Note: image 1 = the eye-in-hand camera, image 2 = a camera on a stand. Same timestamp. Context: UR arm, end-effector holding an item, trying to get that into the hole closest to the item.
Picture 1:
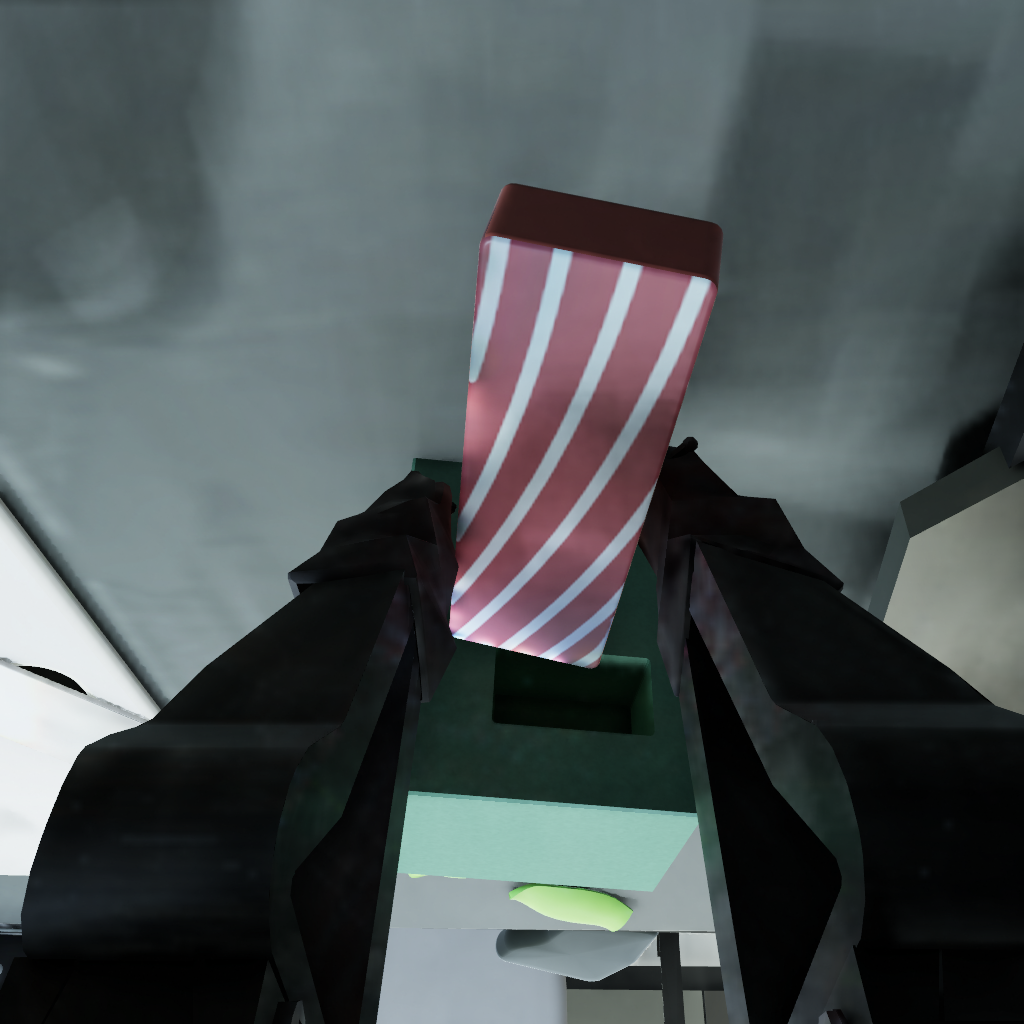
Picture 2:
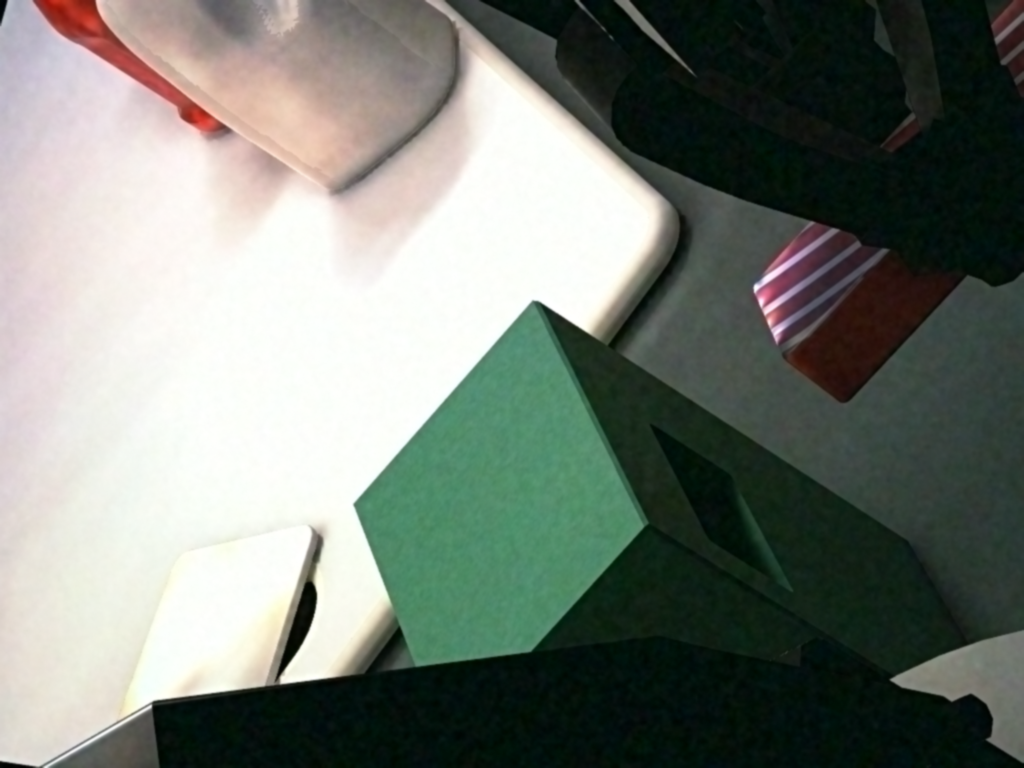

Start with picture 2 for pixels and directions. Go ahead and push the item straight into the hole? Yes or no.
No. Turn the item 9° anticlockwise, as seen from its tail end. Shift the item 7.0 mm to the right and 8.4 mm toward the viewer. Then push it straight in.
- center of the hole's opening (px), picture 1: (573, 689)
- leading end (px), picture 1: (528, 626)
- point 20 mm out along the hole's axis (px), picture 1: (591, 632)
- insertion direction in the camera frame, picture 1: [-0.10, 0.63, 0.77]
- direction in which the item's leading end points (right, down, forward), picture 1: [-0.09, 0.64, 0.76]
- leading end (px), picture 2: (796, 346)
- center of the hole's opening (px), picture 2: (720, 506)
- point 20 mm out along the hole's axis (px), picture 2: (817, 400)
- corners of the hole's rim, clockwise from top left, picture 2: (647, 421), (730, 474), (794, 593), (709, 540)
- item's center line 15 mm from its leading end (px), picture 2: (870, 266)
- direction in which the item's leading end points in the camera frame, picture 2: [-0.65, 0.72, 0.25]
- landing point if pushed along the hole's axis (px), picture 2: (692, 460)
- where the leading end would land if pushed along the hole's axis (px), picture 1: (515, 689)
